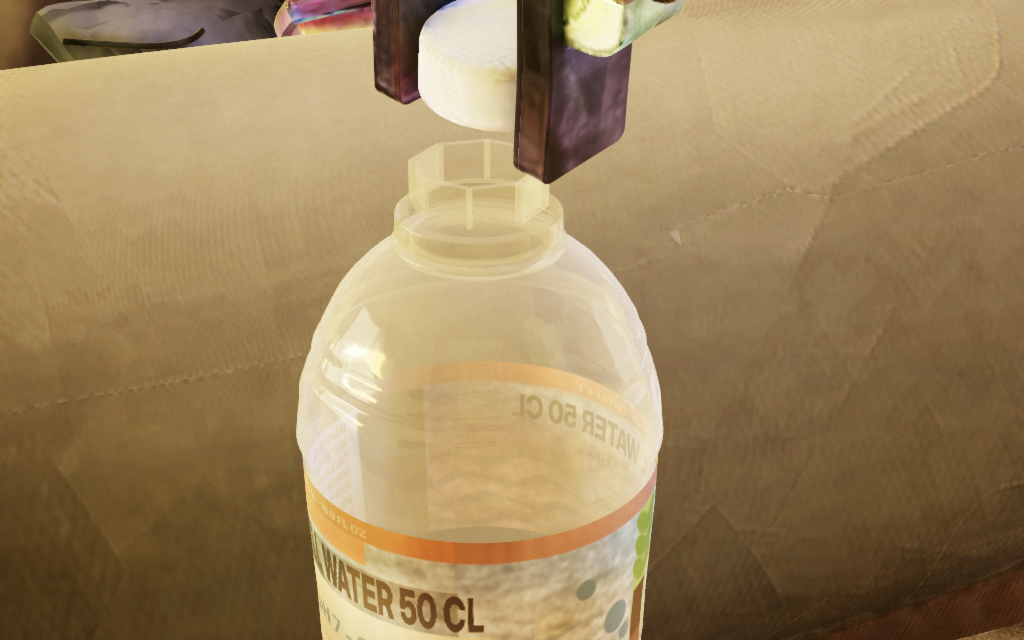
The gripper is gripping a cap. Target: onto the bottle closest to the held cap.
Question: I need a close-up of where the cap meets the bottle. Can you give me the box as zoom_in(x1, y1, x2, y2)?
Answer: zoom_in(350, 0, 650, 300)
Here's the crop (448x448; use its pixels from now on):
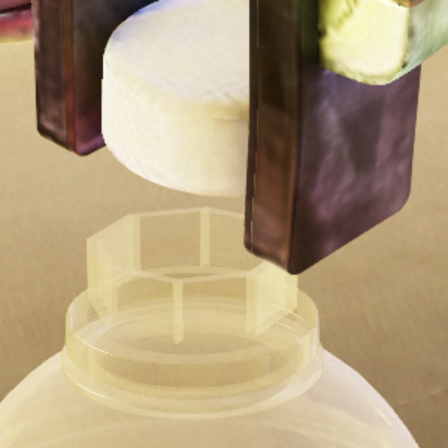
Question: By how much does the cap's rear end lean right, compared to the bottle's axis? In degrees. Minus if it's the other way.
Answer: 1
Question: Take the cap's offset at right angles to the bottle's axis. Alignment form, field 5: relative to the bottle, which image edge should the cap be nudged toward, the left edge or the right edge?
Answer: Left edge
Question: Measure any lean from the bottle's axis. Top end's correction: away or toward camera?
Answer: away
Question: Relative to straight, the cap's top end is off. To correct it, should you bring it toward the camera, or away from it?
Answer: away
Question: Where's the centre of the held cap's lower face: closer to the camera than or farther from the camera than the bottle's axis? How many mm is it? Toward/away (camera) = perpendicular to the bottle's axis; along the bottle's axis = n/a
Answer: farther, 11 mm
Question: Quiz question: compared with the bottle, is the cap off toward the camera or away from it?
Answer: Away from it
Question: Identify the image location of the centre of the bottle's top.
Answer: (191, 243)
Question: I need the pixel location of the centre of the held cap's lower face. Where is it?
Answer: (228, 129)
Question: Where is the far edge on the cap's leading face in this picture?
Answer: (228, 64)
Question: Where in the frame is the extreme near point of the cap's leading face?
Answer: (229, 198)
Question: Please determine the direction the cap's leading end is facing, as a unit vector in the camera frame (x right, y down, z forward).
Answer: [-0.03, 0.78, 0.63]
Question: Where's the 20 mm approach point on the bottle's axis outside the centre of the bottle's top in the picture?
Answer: (190, 72)
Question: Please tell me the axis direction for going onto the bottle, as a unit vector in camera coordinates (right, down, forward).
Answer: [0.00, 0.89, 0.45]
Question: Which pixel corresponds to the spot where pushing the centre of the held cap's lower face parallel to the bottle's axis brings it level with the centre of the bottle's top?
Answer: (228, 208)
